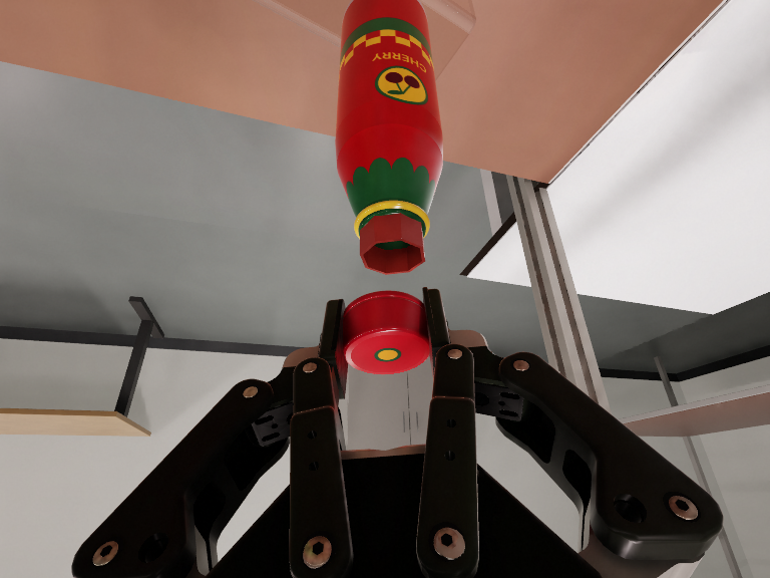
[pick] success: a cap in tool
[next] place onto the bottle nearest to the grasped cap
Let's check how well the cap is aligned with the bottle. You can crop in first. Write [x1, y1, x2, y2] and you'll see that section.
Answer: [270, 180, 480, 390]
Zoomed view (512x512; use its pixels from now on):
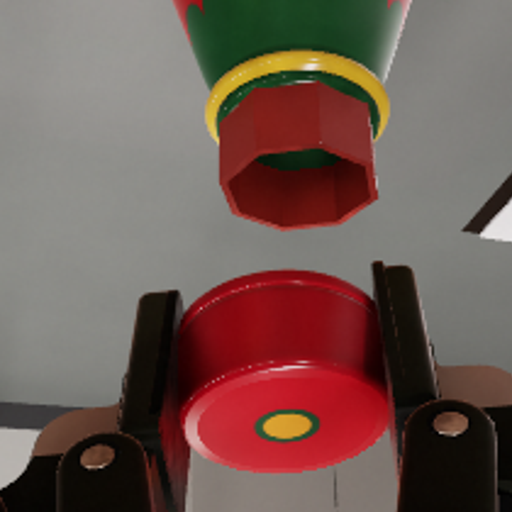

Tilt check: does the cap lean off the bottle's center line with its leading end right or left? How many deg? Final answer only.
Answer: 3° left

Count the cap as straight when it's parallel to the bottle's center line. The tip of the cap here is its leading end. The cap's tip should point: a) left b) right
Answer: b

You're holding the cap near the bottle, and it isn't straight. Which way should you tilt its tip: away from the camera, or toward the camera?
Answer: toward

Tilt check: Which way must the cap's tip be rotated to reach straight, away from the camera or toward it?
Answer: The tip must be rotated 11° toward the camera.

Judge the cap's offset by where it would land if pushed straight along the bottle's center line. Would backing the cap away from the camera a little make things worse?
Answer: Yes
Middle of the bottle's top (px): x=300, y=190
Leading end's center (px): x=280, y=331
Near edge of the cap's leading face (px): x=276, y=265
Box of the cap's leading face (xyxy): [176, 265, 382, 387]
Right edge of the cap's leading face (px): x=383, y=324
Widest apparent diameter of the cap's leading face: 207 px
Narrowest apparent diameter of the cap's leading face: 120 px
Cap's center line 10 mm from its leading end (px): x=283, y=379
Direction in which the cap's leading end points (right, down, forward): [-0.06, -0.77, 0.64]
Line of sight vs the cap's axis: 54°
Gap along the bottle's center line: 27.9 mm
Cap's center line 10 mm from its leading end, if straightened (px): x=281, y=385
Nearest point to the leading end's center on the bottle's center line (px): x=304, y=326
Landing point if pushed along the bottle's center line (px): x=277, y=196
